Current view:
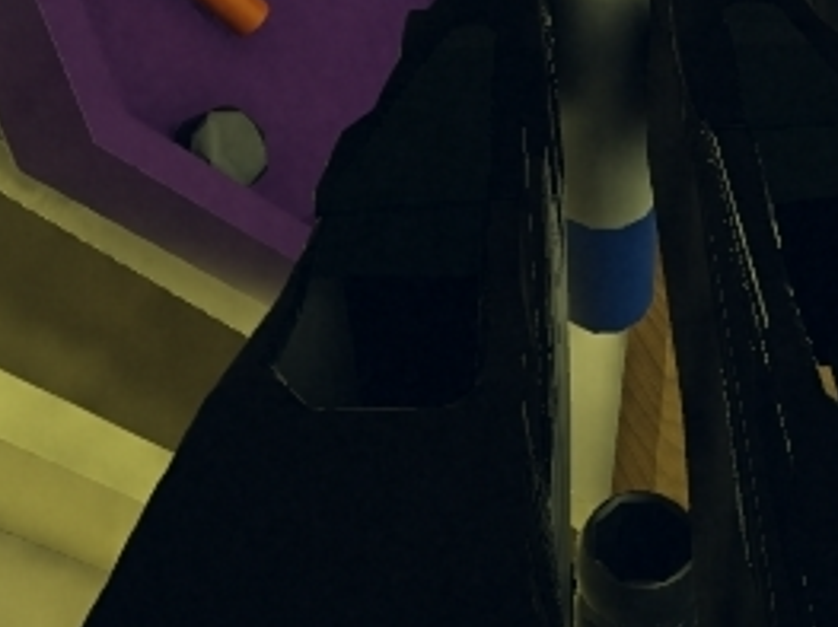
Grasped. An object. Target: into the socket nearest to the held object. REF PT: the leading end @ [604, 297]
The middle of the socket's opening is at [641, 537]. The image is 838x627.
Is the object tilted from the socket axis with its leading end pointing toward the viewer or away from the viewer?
away
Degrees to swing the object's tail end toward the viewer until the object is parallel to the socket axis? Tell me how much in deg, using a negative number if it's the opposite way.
-11
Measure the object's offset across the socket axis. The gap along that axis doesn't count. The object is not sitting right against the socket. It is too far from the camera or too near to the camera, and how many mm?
Too far from the camera, by 2 mm.
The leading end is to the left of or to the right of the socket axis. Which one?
left
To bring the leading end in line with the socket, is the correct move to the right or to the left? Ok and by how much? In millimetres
5 mm right
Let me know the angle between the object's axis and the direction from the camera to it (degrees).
33
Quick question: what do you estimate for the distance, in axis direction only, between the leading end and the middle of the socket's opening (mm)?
35
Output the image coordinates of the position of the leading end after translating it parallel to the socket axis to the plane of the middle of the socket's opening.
[598, 521]
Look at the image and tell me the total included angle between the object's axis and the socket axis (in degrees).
11
